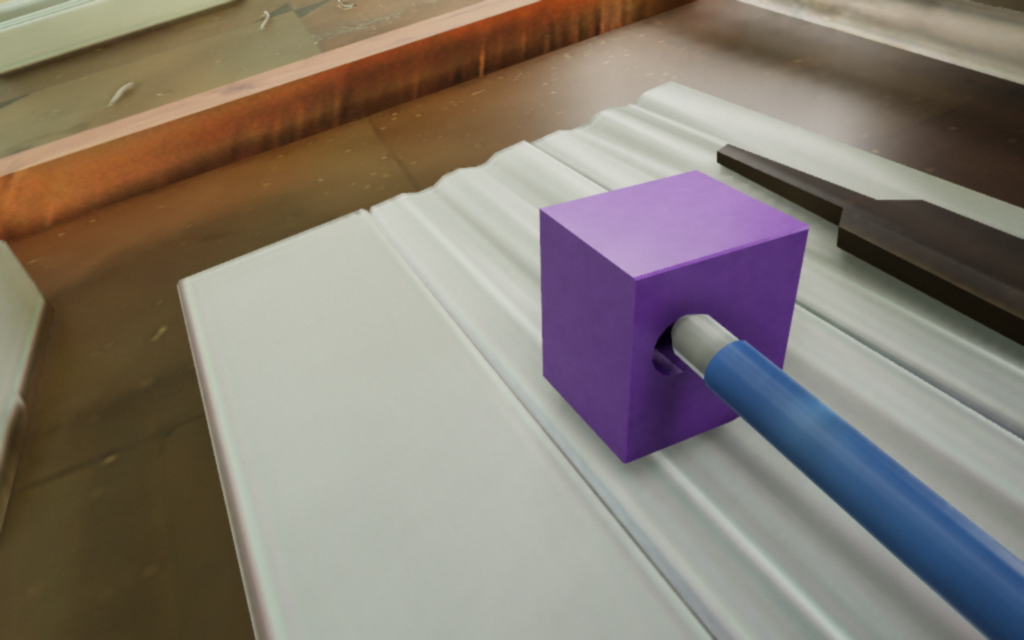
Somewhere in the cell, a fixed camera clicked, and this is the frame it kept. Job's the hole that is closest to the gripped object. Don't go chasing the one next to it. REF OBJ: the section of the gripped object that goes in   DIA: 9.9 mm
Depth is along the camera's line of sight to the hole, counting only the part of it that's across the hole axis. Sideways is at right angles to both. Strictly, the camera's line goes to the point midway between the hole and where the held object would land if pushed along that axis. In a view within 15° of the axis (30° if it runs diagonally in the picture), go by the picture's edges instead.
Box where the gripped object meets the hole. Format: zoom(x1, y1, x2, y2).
zoom(600, 210, 830, 440)
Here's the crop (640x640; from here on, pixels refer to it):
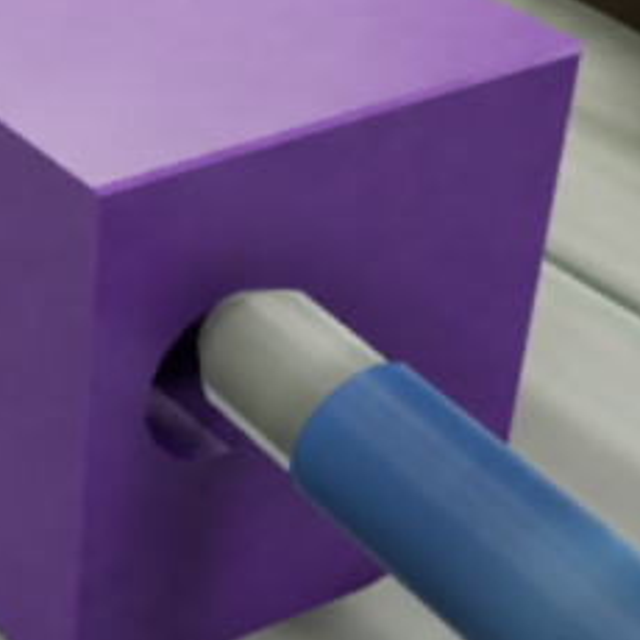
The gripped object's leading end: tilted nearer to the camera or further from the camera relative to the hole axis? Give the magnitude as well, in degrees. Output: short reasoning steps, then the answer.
If it were straight, the gripped object would be seen about 50° from end-on
It's seen about 55° from end-on
Its tail end leans 55 - 50 = 5° further from the camera, so its leading end points nearer to the camera
Answer: nearer, 5 degrees
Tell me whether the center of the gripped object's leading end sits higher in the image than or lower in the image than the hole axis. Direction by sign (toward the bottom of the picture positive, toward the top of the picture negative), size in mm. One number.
-3.1
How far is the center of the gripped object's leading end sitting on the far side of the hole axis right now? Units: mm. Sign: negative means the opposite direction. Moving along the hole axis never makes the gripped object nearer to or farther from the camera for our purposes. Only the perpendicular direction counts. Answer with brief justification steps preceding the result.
Leading end at (230, 324), hole at (224, 379)
Gap along the axis ≈ 2.1 mm
Pushed straight in, it lands at (209, 309)
Its miss has a component of 55.8 px nearer to the camera
Scale that way ≈ 9.88 px/mm
Offset = 55.8 / 9.88 = 5.6 mm
Answer: -5.6
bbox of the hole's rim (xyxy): [145, 296, 301, 460]
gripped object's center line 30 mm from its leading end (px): (578, 619)
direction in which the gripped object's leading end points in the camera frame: [-0.47, -0.53, 0.70]
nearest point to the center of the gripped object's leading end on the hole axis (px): (244, 395)
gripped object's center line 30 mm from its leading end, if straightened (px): (577, 587)
